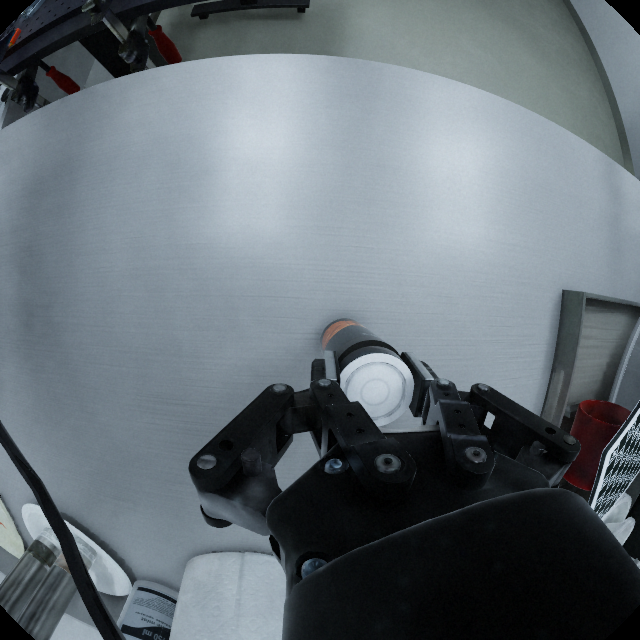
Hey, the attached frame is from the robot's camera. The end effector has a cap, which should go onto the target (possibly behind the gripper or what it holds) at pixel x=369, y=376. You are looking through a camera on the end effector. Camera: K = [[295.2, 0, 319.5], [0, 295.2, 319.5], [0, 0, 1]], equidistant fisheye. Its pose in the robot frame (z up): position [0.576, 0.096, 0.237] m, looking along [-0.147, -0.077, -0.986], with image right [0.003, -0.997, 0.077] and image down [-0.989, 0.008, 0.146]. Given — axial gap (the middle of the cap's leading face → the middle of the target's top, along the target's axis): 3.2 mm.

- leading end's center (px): [371, 382]
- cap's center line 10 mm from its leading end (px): [374, 390]
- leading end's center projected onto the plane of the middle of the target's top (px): [369, 380]
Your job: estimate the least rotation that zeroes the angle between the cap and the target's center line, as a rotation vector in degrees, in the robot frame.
[4, 2, 0]
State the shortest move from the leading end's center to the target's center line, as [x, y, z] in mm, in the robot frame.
[2.4, 0.3, 0.0]
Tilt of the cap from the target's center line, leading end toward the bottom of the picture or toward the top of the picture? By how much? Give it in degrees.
2° up
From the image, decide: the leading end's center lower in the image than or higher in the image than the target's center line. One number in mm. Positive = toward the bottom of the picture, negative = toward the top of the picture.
2
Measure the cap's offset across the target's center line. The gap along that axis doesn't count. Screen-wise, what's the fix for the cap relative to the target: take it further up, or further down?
Take it further up on the screen.
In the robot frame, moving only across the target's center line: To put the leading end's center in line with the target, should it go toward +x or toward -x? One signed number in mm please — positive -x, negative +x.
-2
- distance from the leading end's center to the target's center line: 2 mm
